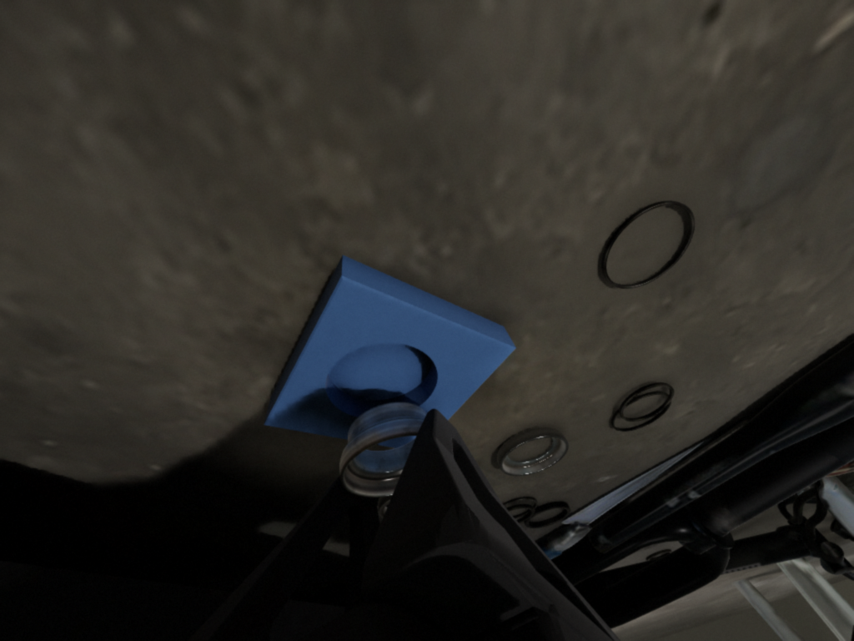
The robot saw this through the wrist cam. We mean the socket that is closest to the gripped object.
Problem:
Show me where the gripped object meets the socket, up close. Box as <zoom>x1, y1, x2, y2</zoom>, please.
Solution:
<zoom>310, 300, 530, 520</zoom>
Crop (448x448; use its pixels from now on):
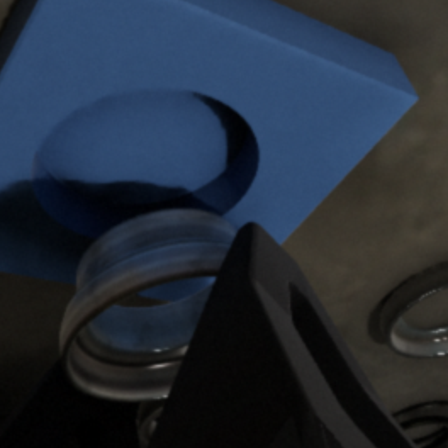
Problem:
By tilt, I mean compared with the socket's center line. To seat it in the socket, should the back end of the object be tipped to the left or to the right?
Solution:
left
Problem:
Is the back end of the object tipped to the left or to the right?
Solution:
right
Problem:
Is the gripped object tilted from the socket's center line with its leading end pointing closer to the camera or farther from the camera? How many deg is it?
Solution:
0°
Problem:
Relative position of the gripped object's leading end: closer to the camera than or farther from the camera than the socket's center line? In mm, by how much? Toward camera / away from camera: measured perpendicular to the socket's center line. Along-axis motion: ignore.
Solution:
farther, 17.6 mm
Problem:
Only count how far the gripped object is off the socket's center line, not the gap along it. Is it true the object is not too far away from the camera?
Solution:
No
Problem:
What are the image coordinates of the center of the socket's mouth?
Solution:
(148, 172)
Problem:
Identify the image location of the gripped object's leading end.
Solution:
(160, 262)
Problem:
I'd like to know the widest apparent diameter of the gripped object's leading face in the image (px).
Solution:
169 px
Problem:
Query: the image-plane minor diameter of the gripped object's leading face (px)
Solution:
97 px
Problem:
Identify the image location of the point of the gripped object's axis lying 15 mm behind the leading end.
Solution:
(174, 330)
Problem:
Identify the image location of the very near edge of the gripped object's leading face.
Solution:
(155, 209)
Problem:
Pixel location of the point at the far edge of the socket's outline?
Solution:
(155, 241)
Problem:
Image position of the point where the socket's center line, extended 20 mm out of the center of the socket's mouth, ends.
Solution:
(157, 259)
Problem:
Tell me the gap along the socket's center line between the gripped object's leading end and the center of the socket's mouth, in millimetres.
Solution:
8.7 mm
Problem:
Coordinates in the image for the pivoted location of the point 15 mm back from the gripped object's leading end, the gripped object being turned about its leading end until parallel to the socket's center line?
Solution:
(167, 331)
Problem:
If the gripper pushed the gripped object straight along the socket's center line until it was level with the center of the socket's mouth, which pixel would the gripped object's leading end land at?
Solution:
(157, 227)
